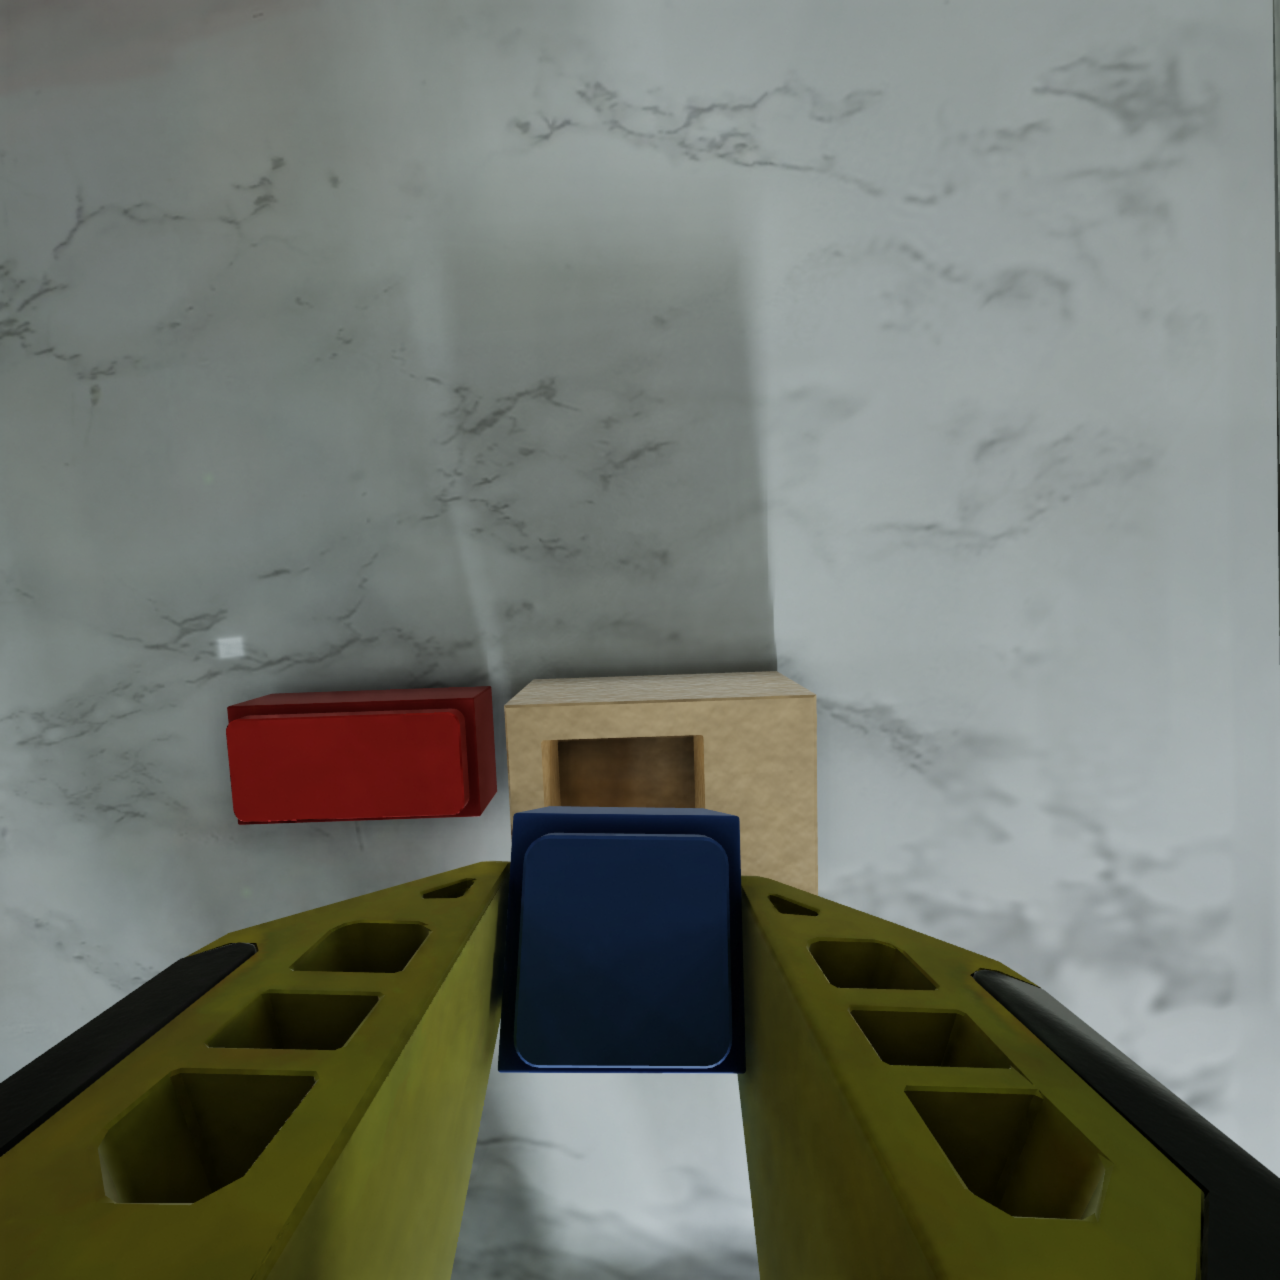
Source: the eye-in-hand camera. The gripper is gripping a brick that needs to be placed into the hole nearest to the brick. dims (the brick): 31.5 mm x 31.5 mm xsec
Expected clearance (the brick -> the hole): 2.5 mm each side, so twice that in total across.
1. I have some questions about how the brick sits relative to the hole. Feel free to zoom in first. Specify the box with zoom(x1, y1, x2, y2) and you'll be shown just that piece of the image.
zoom(330, 630, 930, 1230)
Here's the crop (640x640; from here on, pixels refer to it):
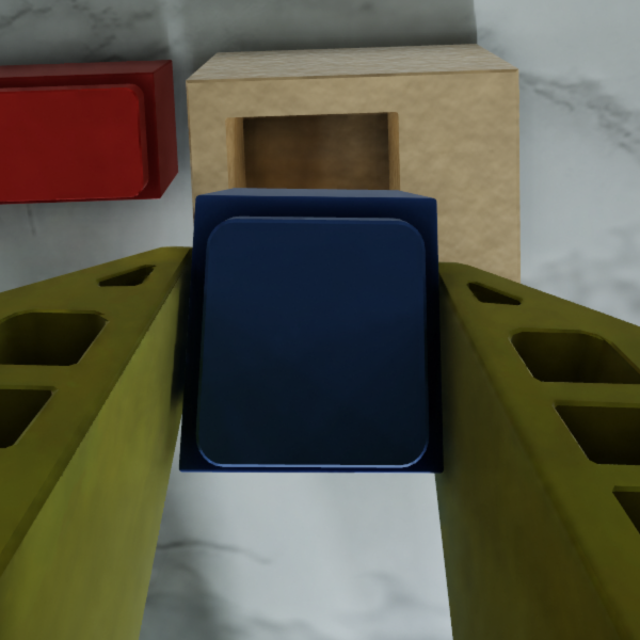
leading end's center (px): (314, 278)
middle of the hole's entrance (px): (314, 198)
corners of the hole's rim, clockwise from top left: (225, 117), (398, 111), (402, 278), (233, 283)
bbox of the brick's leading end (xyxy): [223, 187, 402, 375]
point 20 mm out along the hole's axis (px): (312, 240)
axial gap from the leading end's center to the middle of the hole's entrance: 20.9 mm
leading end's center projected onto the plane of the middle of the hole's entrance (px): (316, 229)
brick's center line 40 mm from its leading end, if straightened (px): (307, 446)
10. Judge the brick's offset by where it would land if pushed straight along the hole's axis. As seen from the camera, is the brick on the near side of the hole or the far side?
far
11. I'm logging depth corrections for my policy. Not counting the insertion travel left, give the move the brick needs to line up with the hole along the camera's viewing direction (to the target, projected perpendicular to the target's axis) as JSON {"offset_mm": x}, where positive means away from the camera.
{"offset_mm": -6.8}
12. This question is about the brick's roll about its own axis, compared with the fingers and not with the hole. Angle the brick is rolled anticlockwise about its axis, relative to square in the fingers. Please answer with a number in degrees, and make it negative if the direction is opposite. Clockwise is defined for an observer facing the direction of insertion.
1
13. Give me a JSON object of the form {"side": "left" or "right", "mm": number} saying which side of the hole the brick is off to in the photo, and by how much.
{"side": "right", "mm": 0.7}
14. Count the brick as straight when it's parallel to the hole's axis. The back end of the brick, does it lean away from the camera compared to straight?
No
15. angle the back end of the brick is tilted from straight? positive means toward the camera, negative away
+19°
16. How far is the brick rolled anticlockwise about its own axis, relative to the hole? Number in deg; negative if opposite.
-3
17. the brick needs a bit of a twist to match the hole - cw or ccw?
ccw
